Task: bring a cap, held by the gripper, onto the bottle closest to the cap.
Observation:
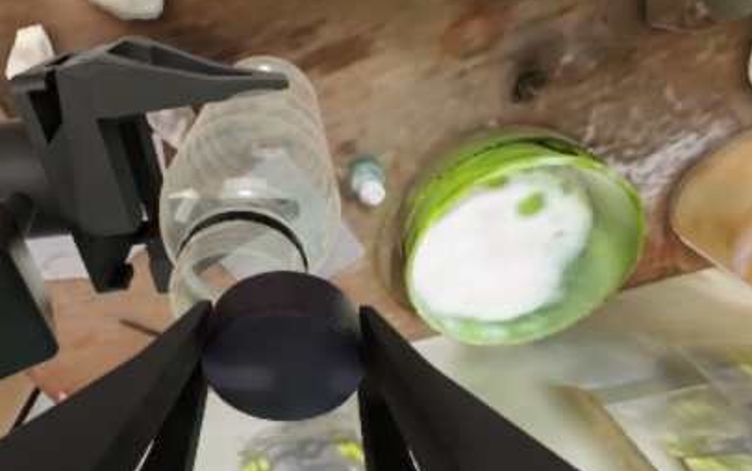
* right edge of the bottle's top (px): (306, 309)

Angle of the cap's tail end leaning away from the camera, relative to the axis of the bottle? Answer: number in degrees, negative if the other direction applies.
0
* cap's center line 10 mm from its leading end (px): (283, 360)

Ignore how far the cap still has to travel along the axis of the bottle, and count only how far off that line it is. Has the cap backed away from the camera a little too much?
Yes

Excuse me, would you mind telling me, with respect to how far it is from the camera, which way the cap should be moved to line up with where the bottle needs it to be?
Nearer the camera
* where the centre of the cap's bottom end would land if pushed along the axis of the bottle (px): (284, 314)
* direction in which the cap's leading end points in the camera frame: [0.02, -0.54, 0.84]
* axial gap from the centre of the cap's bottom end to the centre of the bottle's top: 6.2 mm
